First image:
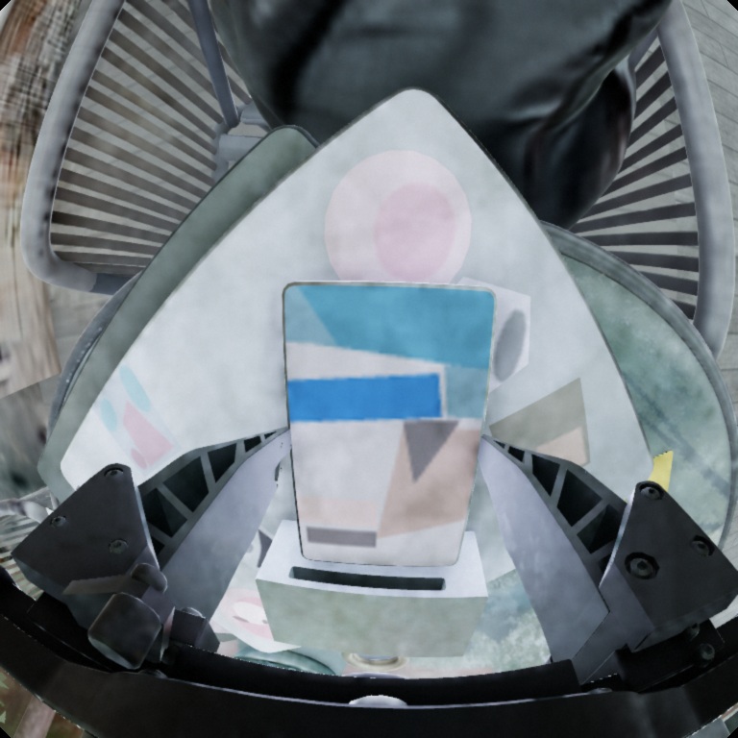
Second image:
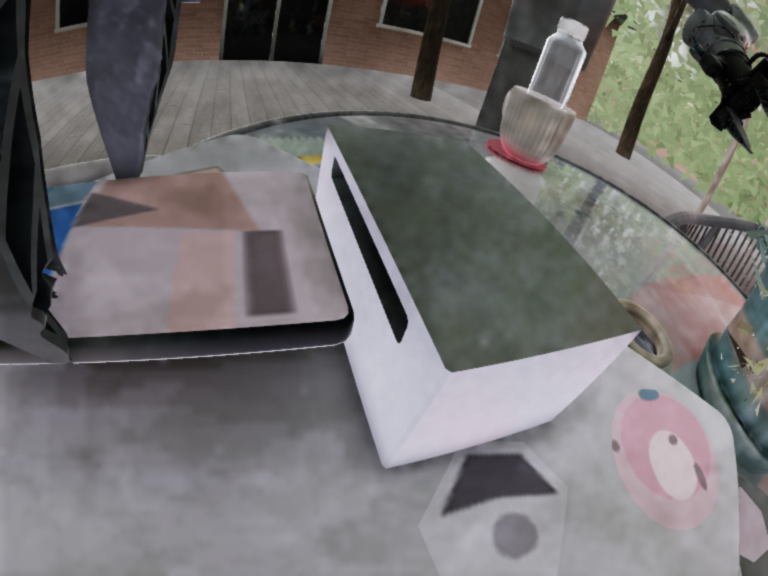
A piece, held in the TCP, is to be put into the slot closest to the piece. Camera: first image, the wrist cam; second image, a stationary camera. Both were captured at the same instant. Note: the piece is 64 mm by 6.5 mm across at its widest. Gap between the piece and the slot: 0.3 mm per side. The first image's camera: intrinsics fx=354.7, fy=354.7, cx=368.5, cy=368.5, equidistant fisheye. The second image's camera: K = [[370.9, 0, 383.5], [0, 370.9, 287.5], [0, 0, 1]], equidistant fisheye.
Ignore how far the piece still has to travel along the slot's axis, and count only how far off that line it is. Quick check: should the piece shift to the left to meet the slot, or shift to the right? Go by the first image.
It should shift to the left.
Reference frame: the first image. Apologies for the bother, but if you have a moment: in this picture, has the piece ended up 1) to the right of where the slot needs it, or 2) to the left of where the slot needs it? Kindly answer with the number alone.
1
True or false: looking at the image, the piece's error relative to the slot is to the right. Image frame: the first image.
True
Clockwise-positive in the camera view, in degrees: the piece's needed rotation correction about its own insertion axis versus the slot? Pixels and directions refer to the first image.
1.7°
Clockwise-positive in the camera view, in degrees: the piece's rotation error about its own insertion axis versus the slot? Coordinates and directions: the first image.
-1.7°
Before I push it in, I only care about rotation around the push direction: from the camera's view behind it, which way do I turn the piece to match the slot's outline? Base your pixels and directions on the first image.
Clockwise
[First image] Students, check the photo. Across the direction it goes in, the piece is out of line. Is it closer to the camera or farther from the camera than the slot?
Farther
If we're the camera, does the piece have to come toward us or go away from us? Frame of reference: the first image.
toward us
